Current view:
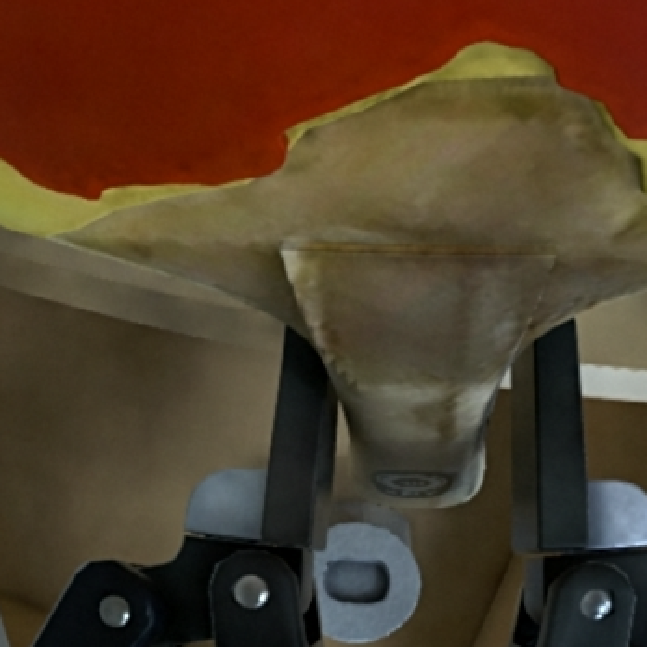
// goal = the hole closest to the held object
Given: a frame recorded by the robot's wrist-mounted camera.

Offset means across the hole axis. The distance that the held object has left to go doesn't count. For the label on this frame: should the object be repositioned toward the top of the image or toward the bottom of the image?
Bottom
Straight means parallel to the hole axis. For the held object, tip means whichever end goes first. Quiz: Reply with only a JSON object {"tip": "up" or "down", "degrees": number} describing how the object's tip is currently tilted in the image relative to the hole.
{"tip": "up", "degrees": 5.6}
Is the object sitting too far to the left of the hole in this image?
No
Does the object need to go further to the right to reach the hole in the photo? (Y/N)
N
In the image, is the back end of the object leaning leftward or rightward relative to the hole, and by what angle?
Leftward, 6.2°
